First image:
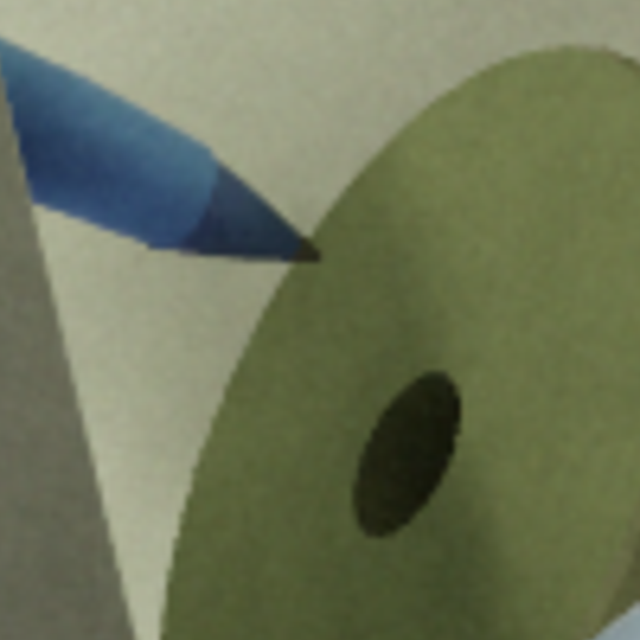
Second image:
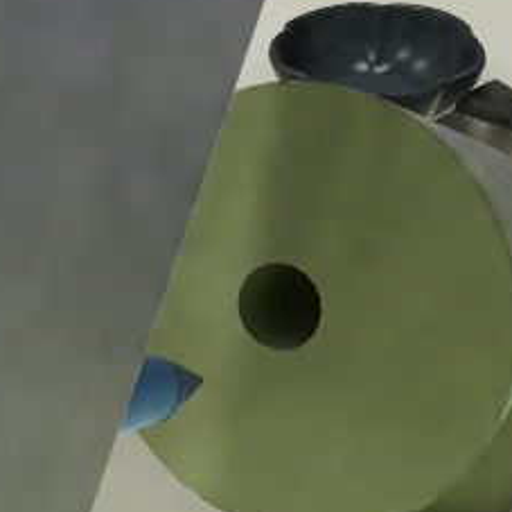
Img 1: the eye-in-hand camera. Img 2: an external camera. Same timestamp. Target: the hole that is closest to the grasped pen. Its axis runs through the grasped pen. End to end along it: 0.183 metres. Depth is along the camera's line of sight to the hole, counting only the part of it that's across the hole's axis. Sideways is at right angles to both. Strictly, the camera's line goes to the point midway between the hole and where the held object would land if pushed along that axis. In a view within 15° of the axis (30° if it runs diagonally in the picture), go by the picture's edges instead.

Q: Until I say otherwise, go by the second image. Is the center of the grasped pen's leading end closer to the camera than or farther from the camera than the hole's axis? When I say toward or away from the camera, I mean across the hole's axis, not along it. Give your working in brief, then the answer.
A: The second image: leading end at x=201, y=380, hole at x=278, y=306
The first image: leading end at x=319, y=258, hole at x=406, y=454
Let g be the gap along the axis, d the offset away from the second image's camera, and s the offset downward in the second image
s ≈ 4.5 mm
In the second image it looks 9.1 mm out along the axis: 0.4 g + 0.92 d - 0.06 s = 9.1
In the first image it looks 8.2 mm out along the axis: 0.88 g + 0.47 s = 8.2
Solving: g = 6.9 mm, d = 7.2 mm
Answer: Farther
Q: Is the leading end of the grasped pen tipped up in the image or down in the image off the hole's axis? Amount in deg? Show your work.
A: Leading end at x=201, y=380
10 mm back along its center line: x=147, y=389
If it were straight, that would be at x=147, y=400
The difference has a component of 11.0 px up in the image
At about 11.8 px/mm, that's 11.0 / 11.8 = 0.9 mm
Its back end leans asin(0.9 / 10) = 5° that way, so its leading end points down in the image
Answer: 5° down
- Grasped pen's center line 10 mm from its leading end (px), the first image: x=162, y=189
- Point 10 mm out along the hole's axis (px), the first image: x=245, y=381
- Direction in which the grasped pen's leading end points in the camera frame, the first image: [0.79, 0.32, 0.53]
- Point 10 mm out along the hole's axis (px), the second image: x=236, y=317
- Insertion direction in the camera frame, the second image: [0.49, 0.01, 0.87]
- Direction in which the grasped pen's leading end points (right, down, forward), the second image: [0.49, 0.11, 0.86]
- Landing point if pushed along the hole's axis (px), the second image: x=232, y=368
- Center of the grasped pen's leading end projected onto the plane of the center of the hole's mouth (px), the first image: x=427, y=309
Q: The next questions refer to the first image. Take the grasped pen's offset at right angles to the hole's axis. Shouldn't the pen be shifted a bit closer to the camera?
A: Yes
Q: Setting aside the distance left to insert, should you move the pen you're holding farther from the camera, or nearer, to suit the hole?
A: Nearer
